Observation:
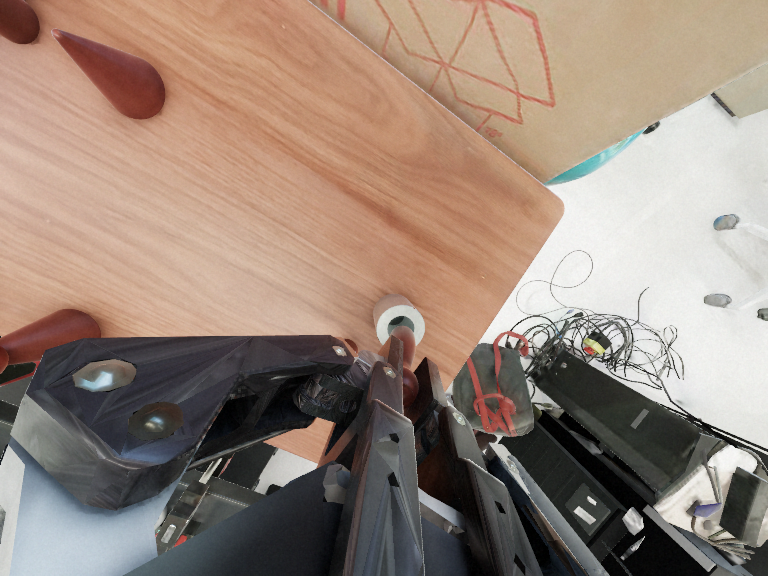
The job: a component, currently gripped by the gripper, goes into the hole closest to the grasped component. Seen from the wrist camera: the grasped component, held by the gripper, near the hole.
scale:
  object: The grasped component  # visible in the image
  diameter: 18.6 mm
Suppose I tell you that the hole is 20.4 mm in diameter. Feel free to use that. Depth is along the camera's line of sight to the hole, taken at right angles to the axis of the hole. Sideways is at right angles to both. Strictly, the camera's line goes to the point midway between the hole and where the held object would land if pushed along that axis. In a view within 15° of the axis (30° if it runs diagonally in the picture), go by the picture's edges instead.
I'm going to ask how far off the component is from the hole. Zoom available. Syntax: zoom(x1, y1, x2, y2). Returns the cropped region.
zoom(340, 290, 440, 390)
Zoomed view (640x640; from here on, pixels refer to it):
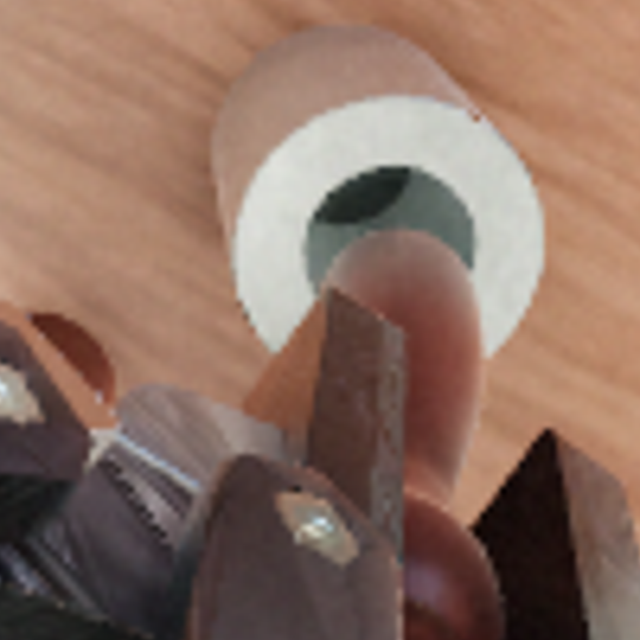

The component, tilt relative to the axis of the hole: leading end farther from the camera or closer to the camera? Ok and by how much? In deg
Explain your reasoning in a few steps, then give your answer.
Leading end at (398, 300)
10 mm back along its center line: (396, 334)
If it were straight, that would be at (414, 335)
The difference has a component of 8.7 px closer to the camera
At about 8.64 px/mm, that's 8.7 / 8.64 = 1.0 mm
Its rear end leans asin(1.0 / 10) = 6° that way, so its leading end points farther from the camera
Answer: Farther, 6°

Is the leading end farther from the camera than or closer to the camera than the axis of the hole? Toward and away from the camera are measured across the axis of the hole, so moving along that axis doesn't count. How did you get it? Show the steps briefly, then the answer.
Leading end at (398, 300), hole at (390, 250)
Gap along the axis ≈ 2.7 mm
Pushed straight in, it lands at (394, 291)
Its miss has a component of 39.1 px farther from the camera
Scale that way ≈ 8.11 px/mm
Offset = 39.1 / 8.11 = 4.8 mm
Answer: Farther

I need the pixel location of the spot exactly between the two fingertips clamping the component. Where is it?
(406, 468)

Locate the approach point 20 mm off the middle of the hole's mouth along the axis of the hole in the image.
(423, 318)

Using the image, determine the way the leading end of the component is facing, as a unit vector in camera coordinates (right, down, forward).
[0.10, -0.15, 0.98]

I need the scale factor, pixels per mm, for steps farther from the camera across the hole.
8.2
